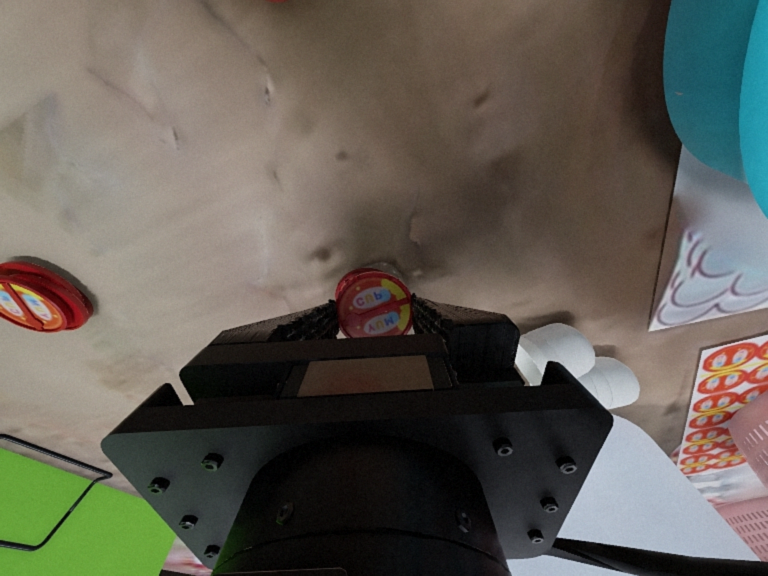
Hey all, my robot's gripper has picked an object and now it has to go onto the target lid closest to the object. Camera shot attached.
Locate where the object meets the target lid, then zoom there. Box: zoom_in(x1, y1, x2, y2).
zoom_in(290, 170, 470, 350)
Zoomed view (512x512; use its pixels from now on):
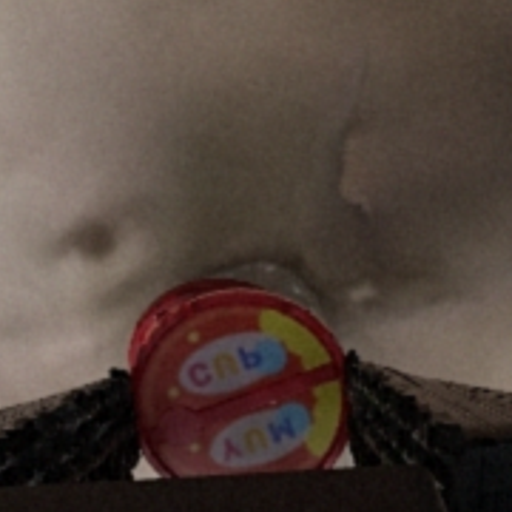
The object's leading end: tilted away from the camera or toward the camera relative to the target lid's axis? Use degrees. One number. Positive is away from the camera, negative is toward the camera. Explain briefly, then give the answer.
If it were straight, the object would be seen about 39° from end-on
It's seen about 18° from end-on
Its rear end leans 39 - 18 = 21° toward the camera, so its leading end points away from the camera
Answer: 21
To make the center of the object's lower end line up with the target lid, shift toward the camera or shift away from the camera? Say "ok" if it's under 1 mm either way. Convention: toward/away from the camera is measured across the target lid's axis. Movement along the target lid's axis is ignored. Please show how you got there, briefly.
Leading end at (242, 399), target lid at (219, 366)
Gap along the axis ≈ 31.6 mm
Pushed straight on, it lands at (244, 323)
Its miss has a component of 45.0 px toward the camera
Scale that way ≈ 3.06 px/mm
Offset = 45.0 / 3.06 = 14.7 mm
Answer: Away
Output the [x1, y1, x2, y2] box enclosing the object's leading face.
[131, 289, 353, 501]
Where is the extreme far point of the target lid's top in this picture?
(216, 435)
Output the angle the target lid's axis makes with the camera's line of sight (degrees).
36
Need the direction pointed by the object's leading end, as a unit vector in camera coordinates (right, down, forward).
[0.00, -0.22, 0.98]
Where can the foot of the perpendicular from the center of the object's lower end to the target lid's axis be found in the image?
(213, 446)
